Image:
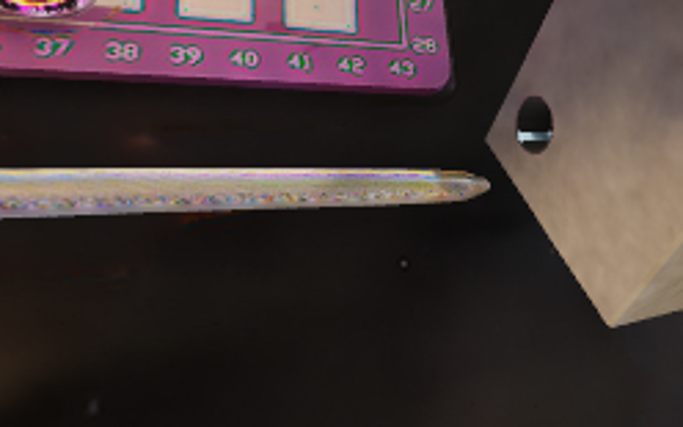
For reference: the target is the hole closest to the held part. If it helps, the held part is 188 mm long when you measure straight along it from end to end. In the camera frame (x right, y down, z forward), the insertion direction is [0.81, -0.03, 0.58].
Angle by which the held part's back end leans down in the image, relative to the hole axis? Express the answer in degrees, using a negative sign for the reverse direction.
-3
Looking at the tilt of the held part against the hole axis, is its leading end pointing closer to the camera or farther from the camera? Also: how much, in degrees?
Closer, 9 deg
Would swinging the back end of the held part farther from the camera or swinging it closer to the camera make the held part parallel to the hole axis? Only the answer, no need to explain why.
Closer
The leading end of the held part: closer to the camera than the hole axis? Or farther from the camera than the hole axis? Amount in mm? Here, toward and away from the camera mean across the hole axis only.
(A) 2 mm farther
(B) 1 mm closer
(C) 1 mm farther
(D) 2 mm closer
C
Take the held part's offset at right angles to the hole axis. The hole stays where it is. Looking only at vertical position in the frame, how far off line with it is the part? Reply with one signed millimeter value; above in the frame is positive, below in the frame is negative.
-8 mm
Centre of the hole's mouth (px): [534, 123]
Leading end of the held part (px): [489, 185]
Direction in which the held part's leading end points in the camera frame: [0.90, 0.02, 0.44]
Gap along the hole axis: 7 mm
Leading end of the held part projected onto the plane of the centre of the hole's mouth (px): [530, 183]
